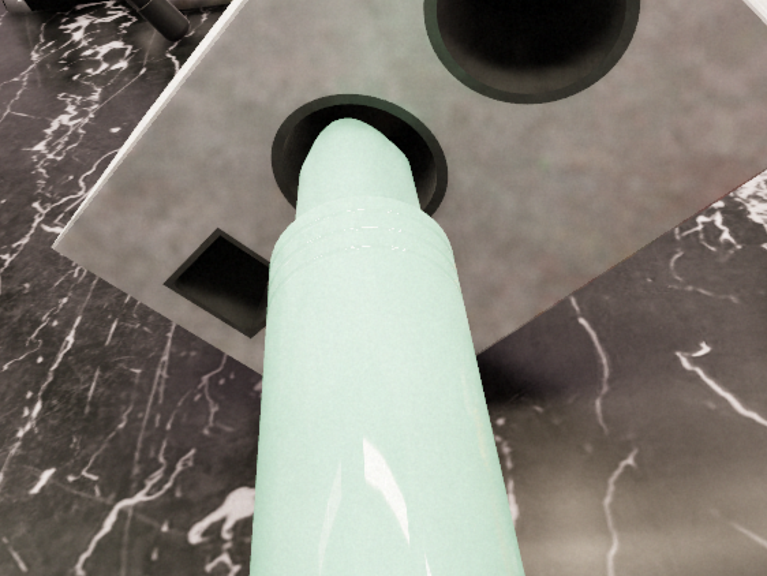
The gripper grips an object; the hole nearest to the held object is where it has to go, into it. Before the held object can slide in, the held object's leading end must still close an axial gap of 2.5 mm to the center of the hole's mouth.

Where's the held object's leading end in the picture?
[353, 148]
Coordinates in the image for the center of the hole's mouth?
[358, 171]
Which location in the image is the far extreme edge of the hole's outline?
[341, 227]
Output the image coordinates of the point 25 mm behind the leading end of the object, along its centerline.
[359, 225]
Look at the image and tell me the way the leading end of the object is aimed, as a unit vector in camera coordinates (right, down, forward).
[-0.09, -0.63, 0.77]
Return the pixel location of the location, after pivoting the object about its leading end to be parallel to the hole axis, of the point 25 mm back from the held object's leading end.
[329, 224]
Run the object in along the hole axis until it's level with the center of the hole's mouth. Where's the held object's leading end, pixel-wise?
[355, 141]
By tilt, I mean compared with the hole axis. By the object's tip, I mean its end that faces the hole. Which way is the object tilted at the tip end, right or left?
Left
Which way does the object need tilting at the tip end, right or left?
Right
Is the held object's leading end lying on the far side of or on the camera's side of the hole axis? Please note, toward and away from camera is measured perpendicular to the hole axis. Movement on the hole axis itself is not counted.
camera's side
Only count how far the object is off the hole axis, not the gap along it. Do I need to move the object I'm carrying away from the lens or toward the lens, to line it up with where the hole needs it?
I need to move it away from the lens.
